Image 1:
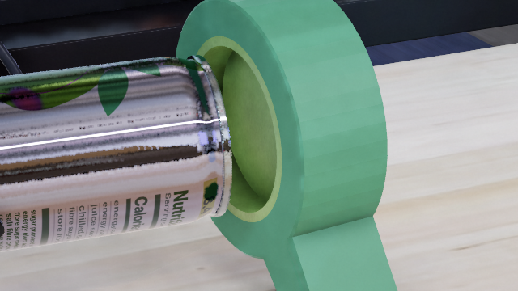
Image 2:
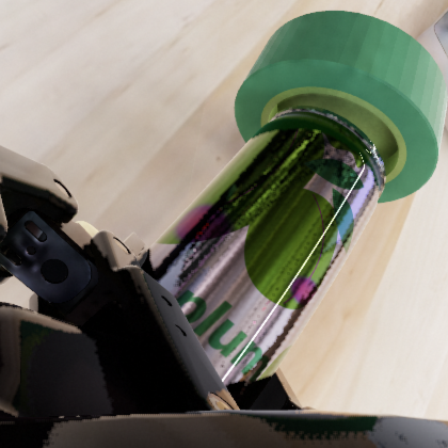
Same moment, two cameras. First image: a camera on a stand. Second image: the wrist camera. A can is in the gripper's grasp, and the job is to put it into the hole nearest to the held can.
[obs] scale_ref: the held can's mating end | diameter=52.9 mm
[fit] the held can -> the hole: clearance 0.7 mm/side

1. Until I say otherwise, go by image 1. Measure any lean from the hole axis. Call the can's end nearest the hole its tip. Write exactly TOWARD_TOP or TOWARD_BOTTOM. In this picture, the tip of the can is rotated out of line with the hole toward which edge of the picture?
TOWARD_BOTTOM

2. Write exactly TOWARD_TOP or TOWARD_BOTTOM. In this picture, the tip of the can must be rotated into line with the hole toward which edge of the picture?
TOWARD_TOP

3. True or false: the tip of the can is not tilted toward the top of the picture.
True

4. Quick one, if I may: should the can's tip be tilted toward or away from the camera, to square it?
Away
